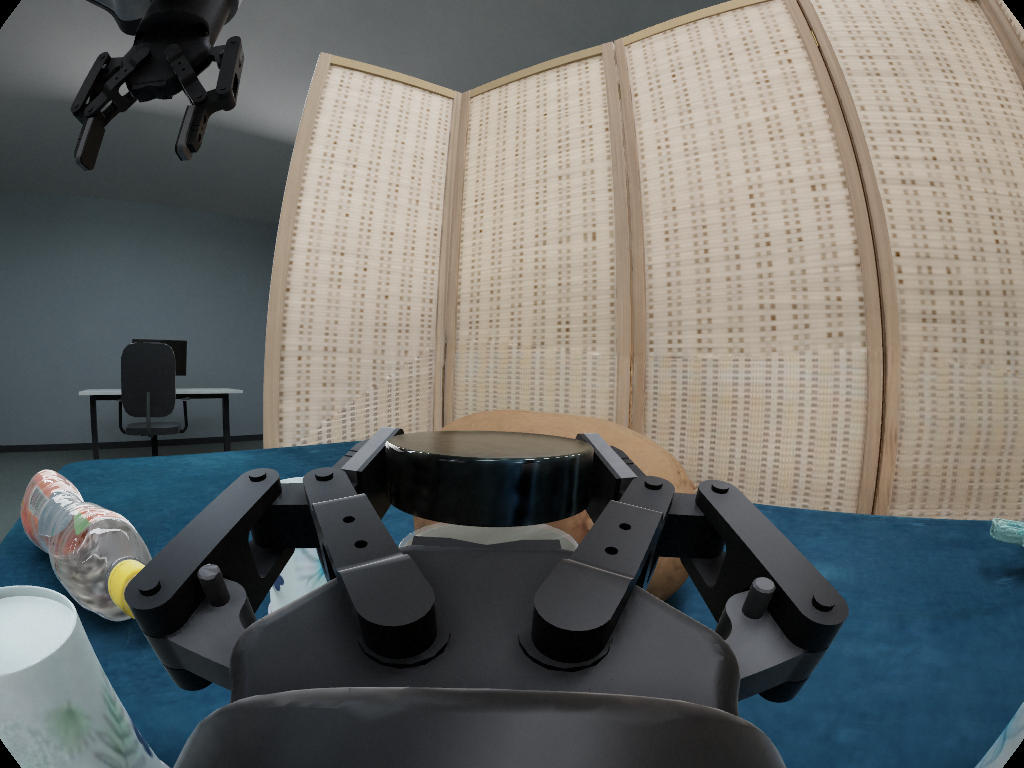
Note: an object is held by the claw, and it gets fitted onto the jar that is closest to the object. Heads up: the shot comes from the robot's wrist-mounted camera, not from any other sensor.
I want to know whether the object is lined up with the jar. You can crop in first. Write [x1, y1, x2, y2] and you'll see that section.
[320, 380, 630, 690]
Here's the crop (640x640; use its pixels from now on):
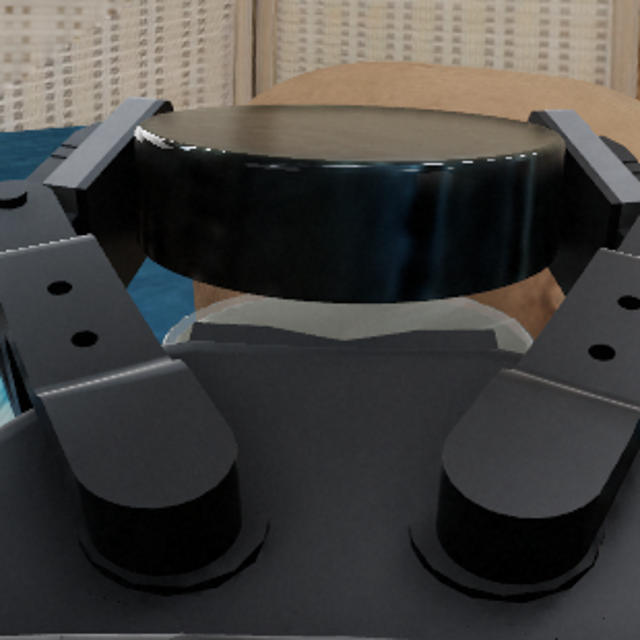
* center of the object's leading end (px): (347, 237)
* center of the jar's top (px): (348, 340)
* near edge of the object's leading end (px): (347, 304)
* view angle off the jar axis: 68 degrees
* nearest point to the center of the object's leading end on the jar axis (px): (348, 244)
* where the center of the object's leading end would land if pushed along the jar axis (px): (347, 330)
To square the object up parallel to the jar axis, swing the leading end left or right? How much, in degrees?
right, 1 degree
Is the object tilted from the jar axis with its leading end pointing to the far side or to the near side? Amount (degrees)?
near side, 1 degree
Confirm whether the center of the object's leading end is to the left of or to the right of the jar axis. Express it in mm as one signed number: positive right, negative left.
-0.2
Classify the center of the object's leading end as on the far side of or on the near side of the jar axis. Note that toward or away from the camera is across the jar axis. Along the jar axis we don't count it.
far side
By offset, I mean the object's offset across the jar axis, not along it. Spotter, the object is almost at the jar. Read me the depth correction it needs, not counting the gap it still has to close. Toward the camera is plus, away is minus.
+4.2 mm
